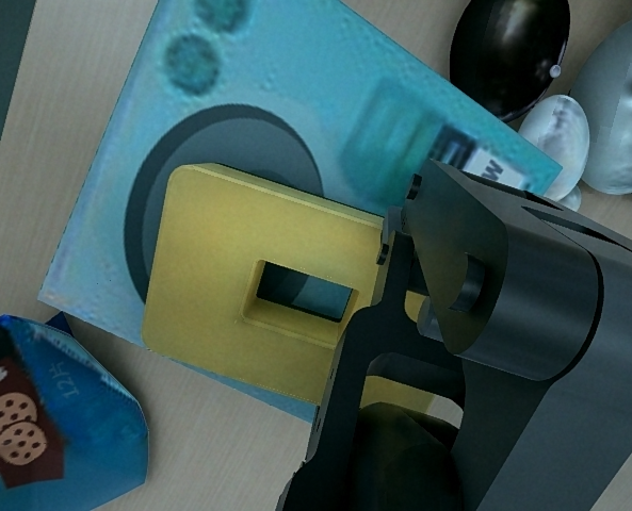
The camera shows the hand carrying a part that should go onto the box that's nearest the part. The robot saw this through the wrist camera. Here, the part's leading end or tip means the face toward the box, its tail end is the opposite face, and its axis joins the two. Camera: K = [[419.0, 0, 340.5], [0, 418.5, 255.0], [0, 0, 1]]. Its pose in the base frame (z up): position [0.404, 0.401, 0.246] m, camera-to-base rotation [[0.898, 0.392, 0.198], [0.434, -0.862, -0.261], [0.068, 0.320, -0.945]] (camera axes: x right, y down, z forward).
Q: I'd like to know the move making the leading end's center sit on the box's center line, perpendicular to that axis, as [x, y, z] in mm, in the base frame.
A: [-12.5, 14.1, 0.0]
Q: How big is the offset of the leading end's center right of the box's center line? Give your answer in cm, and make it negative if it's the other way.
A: 0.64
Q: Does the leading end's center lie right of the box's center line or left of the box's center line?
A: Right
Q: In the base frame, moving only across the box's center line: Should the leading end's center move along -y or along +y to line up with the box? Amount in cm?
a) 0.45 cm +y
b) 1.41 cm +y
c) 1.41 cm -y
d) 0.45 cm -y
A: b
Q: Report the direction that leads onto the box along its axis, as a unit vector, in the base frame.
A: [0.00, 0.00, -1.00]
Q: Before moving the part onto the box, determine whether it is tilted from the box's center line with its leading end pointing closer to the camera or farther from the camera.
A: Farther
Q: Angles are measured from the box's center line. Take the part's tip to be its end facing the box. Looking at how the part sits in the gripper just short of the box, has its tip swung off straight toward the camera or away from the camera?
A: Its tip has swung 2.7° away from the camera.
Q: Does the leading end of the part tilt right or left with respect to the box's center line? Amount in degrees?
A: Right, 6.0°
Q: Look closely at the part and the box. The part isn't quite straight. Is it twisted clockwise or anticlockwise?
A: anticlockwise
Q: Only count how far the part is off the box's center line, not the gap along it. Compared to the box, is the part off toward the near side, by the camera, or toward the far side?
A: Toward the far side, 17.8 mm.
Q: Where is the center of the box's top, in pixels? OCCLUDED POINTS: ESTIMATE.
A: (297, 231)
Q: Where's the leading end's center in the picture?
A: (312, 284)
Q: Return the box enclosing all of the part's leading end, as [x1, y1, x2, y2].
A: [164, 154, 471, 396]
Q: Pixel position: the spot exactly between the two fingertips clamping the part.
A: (380, 312)
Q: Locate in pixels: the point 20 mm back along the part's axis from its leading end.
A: (306, 305)
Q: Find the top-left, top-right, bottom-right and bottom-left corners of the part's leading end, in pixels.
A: (203, 154), (471, 244), (405, 396), (164, 321)
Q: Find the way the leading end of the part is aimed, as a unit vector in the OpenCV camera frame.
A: [0.03, -0.27, 0.96]
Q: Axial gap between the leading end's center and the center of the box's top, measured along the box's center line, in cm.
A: 0.93 cm
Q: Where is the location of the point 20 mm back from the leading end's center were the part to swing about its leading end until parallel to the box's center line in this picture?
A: (312, 308)
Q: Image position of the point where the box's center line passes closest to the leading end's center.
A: (296, 238)
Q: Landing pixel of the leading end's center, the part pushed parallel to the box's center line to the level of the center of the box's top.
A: (312, 275)
